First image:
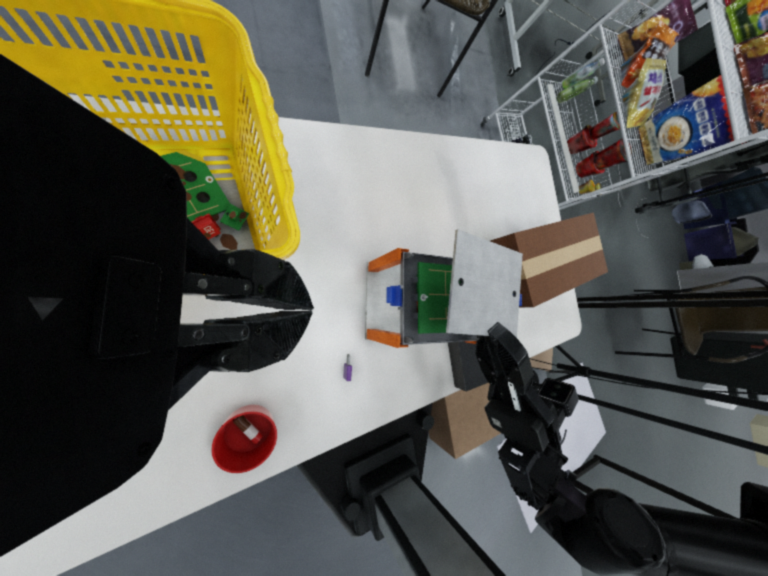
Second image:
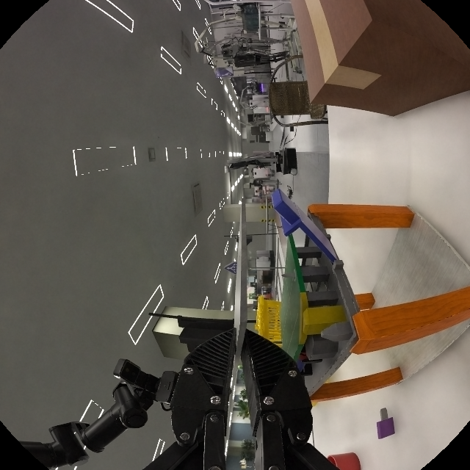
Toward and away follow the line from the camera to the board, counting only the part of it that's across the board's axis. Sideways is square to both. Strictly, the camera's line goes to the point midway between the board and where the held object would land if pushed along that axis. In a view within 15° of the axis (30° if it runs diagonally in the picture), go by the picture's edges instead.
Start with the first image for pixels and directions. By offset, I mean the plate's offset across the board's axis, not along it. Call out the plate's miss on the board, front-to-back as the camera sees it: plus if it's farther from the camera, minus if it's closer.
+18 mm
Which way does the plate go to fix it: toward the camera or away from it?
Toward the camera, 18 mm.
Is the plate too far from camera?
Yes
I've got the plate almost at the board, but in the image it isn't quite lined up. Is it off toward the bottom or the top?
top
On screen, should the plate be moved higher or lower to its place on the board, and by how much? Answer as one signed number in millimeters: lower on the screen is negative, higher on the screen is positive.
-10 mm
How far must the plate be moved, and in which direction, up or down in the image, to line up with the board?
10 mm down
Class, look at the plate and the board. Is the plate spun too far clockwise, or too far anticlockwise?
clockwise
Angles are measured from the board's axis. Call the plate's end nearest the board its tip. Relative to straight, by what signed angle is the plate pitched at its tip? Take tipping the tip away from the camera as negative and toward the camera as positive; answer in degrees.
+7°
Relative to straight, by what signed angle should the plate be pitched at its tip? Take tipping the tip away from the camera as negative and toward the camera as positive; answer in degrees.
-7°
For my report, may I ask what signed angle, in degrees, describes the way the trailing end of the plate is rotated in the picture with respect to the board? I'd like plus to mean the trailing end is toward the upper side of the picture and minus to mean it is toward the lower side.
-4°
